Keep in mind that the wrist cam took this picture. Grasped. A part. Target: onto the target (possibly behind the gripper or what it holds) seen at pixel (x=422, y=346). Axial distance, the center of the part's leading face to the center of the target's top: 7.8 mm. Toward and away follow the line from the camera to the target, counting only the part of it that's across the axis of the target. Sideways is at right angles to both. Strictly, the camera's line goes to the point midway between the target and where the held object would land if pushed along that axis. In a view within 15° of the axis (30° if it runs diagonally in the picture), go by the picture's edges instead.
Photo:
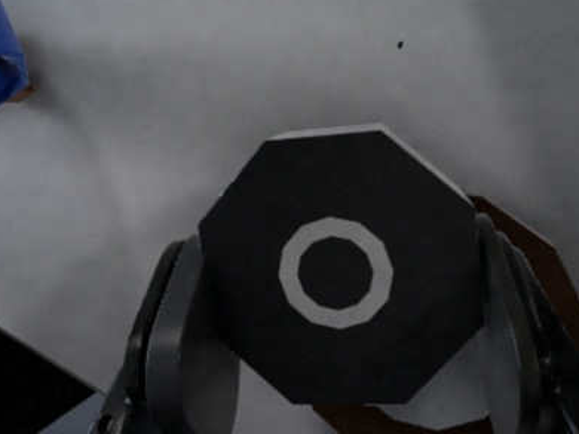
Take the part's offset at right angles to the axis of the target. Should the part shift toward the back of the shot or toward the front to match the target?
Toward the back

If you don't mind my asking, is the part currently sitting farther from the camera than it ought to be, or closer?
closer

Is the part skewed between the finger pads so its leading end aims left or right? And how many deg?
Right, 1°

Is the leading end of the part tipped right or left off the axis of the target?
Left
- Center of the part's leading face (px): (343,238)
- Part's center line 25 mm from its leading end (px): (336,268)
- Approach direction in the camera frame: [0.31, -0.05, 0.95]
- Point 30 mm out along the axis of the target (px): (413,403)
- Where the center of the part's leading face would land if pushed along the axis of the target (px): (349,232)
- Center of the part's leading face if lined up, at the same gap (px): (420,358)
